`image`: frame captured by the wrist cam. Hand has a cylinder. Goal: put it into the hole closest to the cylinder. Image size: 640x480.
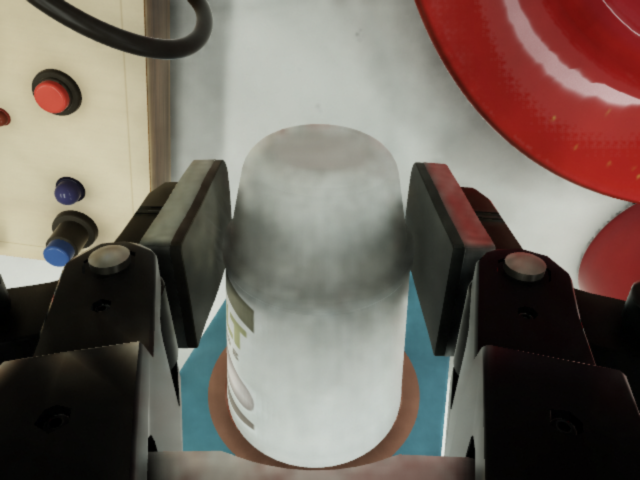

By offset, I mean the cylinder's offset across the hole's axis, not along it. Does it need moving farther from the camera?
Yes.
